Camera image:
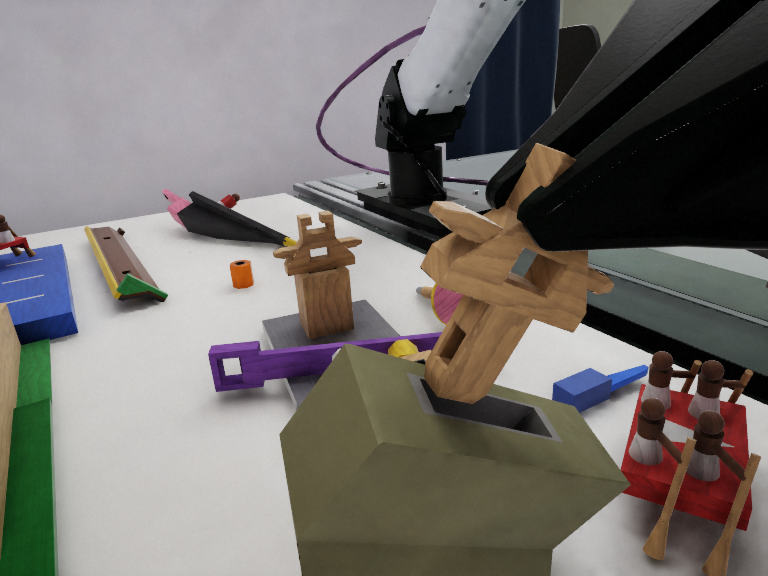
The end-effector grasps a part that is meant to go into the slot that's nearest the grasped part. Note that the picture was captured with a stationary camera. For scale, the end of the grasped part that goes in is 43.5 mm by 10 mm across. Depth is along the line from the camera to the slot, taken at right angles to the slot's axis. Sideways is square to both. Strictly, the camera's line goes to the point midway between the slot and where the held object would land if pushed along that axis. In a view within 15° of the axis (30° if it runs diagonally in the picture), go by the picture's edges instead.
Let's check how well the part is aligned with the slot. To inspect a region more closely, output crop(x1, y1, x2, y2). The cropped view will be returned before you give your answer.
crop(280, 100, 670, 490)
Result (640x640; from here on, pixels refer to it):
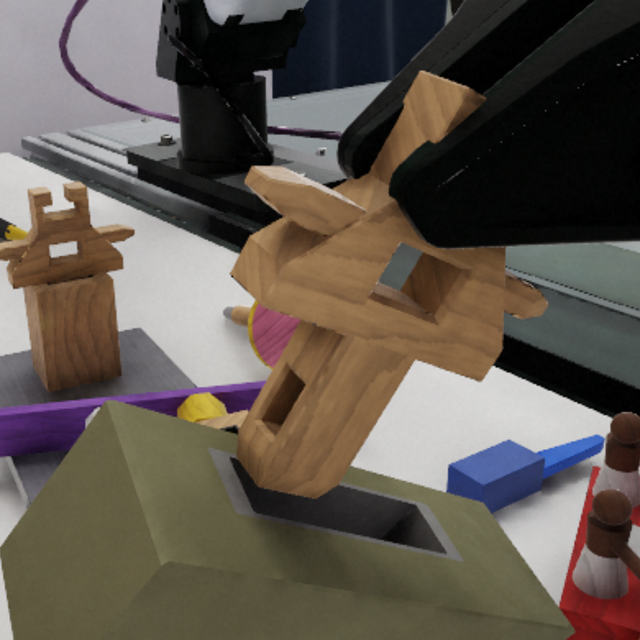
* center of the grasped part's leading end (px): (275, 478)
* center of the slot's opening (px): (344, 508)
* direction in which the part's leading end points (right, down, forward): [-0.44, 0.86, 0.27]
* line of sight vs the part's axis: 68.2 deg
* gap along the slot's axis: 2.2 mm
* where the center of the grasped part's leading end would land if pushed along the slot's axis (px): (267, 488)
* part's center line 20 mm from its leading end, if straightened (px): (358, 384)
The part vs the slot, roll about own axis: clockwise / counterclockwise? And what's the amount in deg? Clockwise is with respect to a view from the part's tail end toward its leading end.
0.7 deg clockwise
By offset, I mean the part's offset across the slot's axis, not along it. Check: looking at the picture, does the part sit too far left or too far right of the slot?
Too far left
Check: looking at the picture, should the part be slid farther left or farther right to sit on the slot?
Farther right
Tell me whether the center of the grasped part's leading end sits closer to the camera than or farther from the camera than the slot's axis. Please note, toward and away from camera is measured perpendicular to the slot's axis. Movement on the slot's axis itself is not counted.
closer
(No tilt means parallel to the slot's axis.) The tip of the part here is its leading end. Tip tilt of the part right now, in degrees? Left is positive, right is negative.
-9.9°
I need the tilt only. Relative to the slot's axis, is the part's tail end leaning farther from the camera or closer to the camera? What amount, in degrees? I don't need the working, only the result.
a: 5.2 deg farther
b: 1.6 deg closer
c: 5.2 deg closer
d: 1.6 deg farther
a
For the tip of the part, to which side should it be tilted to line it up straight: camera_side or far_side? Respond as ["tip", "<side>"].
["tip", "far_side"]
